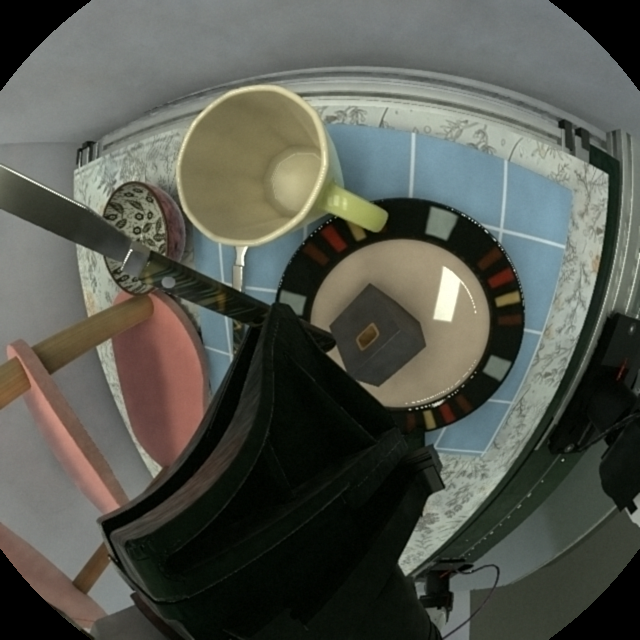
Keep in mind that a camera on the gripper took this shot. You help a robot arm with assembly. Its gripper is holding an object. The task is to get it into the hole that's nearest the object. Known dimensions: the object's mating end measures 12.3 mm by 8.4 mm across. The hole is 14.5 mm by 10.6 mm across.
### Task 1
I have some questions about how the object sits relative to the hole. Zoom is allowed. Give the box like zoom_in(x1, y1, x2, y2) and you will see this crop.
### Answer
zoom_in(280, 300, 380, 400)
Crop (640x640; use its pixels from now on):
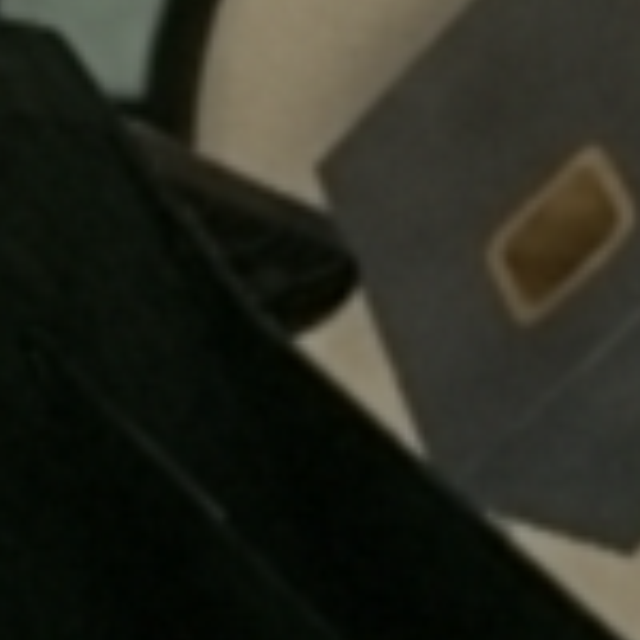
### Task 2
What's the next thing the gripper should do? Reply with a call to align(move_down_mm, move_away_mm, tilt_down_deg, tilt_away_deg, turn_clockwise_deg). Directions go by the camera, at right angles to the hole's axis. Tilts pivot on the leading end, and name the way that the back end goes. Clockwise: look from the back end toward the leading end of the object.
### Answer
align(-14.6, -2.2, 0, 12, 0)
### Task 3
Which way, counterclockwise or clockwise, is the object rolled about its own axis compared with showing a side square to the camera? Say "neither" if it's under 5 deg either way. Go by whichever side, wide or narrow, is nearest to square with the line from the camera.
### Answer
clockwise
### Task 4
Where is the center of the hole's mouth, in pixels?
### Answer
(559, 236)
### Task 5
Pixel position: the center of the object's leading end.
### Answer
(325, 287)
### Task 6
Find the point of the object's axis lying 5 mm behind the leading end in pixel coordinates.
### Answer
(294, 274)
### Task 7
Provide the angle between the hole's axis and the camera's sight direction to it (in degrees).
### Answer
46
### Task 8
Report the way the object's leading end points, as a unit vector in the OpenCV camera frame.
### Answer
[0.62, 0.31, 0.72]
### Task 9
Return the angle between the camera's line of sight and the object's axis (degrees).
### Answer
40
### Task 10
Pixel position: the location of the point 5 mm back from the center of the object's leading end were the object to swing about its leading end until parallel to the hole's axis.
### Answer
(287, 271)
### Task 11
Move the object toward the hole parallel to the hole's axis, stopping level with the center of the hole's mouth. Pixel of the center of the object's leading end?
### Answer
(488, 355)
